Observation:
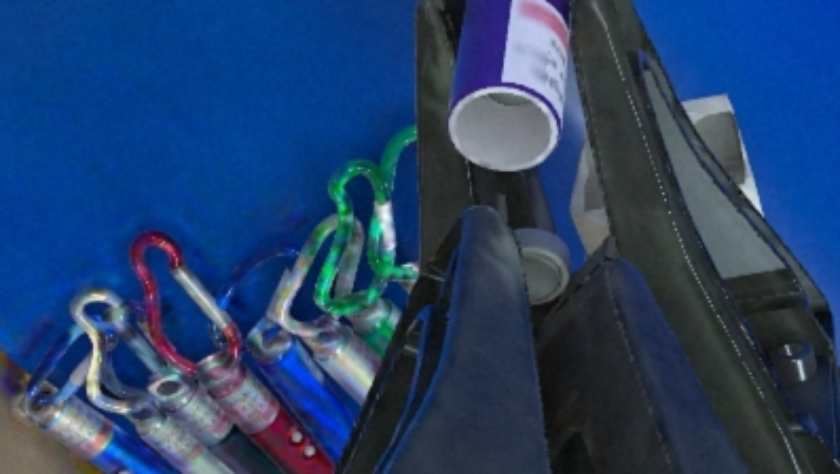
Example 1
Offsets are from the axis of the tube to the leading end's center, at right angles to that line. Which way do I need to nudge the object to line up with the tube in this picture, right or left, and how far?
Left, 4.0 mm
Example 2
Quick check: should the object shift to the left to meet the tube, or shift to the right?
It should shift to the left.
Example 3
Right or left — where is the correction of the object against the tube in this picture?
Left
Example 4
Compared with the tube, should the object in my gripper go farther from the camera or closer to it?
It should go closer to the camera.
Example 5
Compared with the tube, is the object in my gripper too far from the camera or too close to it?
It's too far from the camera.
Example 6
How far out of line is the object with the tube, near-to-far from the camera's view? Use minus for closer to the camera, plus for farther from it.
+3.0 mm
